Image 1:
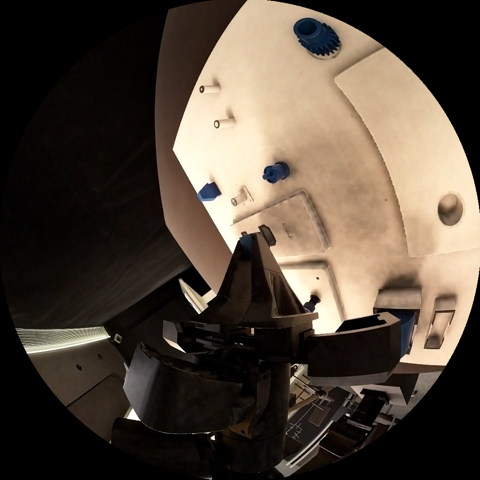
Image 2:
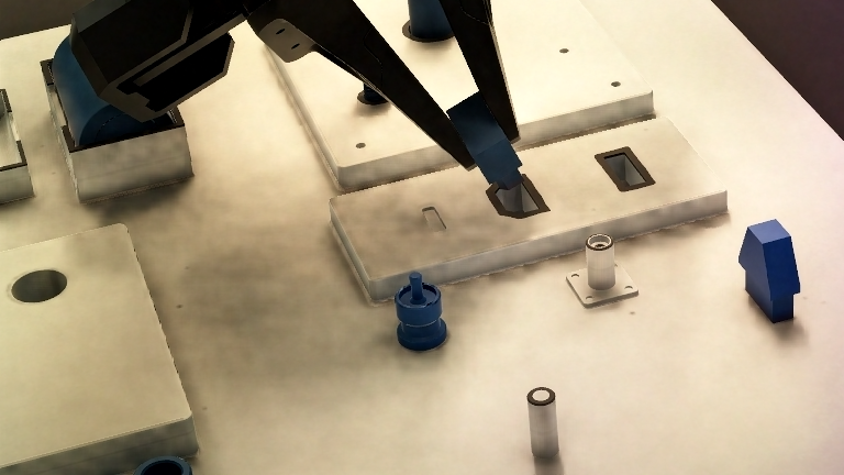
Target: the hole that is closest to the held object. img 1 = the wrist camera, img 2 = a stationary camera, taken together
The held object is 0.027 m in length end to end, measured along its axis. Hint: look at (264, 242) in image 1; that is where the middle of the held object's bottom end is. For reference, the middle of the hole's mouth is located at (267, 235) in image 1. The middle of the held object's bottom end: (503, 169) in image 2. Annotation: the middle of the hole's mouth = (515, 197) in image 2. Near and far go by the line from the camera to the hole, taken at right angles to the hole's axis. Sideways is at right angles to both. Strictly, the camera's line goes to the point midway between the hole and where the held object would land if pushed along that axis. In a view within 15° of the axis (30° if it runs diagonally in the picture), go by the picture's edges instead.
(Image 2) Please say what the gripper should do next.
Swing the held object's tail end 16 degrees to the right and 24 degrees away from the viewer, pivoting on its leading end. Move the held object 3.0 mm to the right and 2.2 mm toward the viewer. Then push it straight in.

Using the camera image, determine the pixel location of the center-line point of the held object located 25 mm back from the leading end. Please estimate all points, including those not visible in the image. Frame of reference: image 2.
(477, 127)

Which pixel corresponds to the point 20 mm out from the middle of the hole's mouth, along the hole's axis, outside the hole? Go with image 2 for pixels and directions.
(510, 143)

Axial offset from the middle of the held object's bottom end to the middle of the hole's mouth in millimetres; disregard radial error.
9.6 mm

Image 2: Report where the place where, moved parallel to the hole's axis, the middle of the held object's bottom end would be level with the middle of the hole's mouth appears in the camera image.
(505, 194)

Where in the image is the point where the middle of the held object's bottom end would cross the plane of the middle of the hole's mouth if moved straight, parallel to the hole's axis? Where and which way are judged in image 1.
(270, 237)

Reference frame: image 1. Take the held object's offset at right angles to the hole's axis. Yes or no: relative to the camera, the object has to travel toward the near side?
No

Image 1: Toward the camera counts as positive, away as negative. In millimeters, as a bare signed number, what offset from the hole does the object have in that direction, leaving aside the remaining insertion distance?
1.4
